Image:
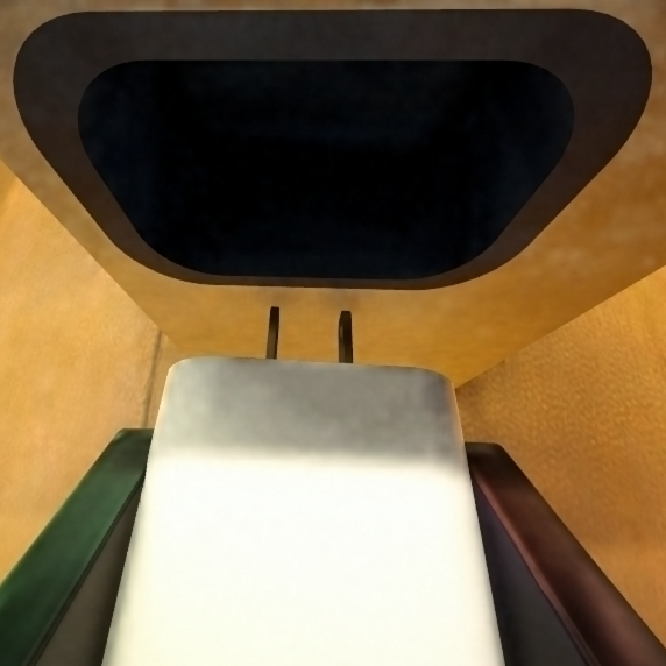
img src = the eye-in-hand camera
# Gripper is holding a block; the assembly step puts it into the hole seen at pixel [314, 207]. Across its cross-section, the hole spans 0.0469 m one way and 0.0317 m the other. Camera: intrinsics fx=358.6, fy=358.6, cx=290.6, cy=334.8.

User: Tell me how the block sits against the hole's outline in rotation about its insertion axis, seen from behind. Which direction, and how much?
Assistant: Clockwise, 2.5 degrees
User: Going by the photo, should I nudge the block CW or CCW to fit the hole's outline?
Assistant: Nudge it 2.5° CCW.
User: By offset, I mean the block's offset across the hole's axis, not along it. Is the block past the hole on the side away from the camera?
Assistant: Yes
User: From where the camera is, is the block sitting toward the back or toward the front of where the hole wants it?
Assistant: back
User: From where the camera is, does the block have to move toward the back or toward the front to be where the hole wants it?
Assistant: front
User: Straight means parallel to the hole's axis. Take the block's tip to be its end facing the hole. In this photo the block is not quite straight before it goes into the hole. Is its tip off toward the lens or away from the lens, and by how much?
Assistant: Away from the lens, 7.8°
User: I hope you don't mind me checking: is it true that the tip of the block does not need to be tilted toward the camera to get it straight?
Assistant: No
